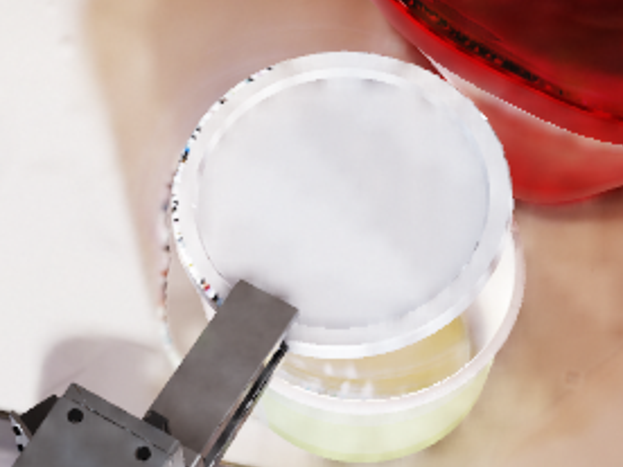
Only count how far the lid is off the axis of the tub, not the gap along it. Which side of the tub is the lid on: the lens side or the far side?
the far side

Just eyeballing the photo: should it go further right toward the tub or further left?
It should go further right.

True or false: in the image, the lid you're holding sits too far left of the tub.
True

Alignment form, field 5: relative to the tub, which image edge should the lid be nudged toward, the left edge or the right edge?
Right edge
